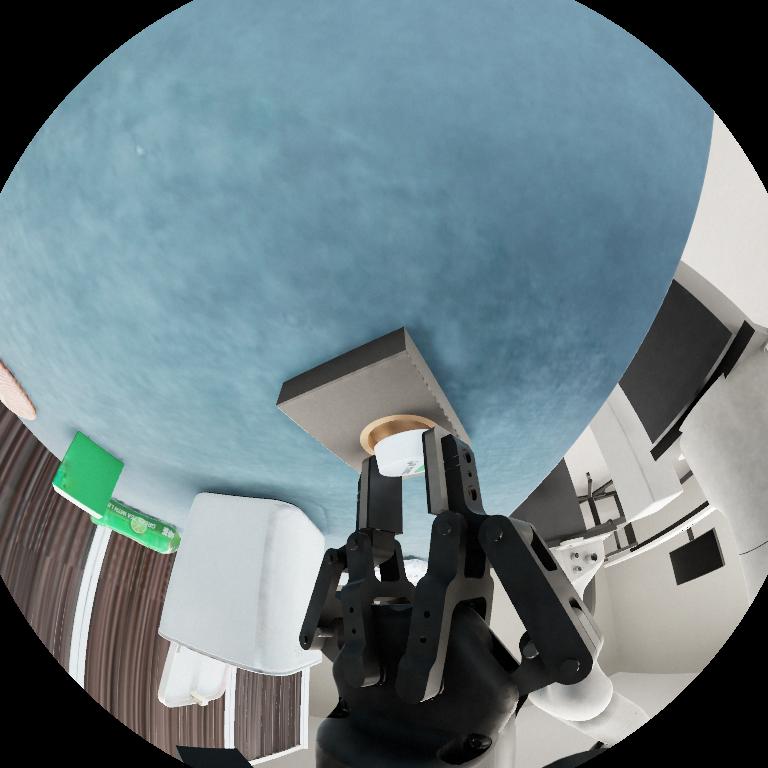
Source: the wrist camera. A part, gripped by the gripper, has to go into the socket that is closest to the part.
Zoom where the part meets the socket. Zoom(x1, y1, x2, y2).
zoom(340, 370, 490, 520)
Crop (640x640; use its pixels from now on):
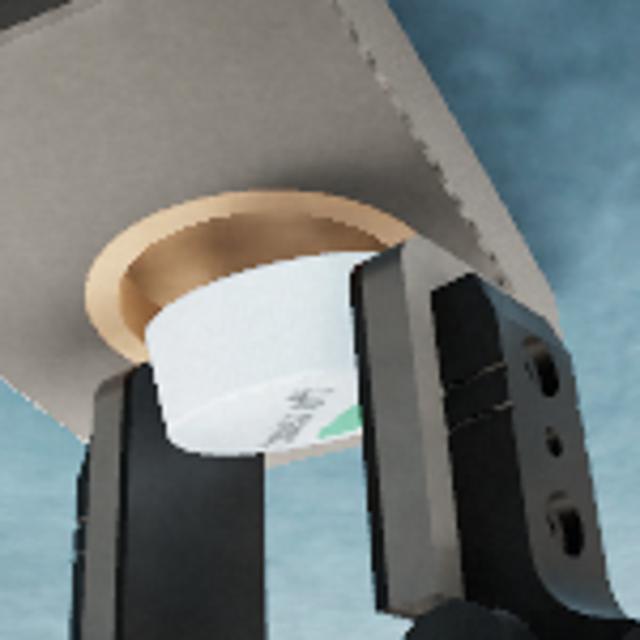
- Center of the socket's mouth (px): (264, 302)
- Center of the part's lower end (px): (290, 311)
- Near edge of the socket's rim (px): (258, 212)
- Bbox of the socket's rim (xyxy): [117, 212, 410, 376]
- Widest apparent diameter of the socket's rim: 294 px
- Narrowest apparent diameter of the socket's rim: 162 px
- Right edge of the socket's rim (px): (410, 293)
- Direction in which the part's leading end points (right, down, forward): [-0.17, -0.85, 0.50]
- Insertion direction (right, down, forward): [0.00, -0.71, 0.70]
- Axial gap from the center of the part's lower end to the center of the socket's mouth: 7.0 mm
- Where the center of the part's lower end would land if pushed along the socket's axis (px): (288, 260)
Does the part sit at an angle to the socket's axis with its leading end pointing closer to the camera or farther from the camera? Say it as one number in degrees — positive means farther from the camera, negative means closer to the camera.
-14.8
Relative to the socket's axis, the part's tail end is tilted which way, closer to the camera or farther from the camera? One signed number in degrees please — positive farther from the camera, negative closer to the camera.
14.8
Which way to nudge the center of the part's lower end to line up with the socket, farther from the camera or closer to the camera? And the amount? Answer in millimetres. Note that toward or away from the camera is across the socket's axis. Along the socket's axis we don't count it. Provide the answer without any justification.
8.4 mm farther
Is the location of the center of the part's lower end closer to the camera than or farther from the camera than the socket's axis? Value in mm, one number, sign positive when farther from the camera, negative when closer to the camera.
-8.4
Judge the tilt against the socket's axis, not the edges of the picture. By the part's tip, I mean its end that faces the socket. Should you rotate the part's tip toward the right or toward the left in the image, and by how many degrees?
Toward the right, 8.8°
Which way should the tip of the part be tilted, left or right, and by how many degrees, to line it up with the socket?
Right, 8.8 degrees
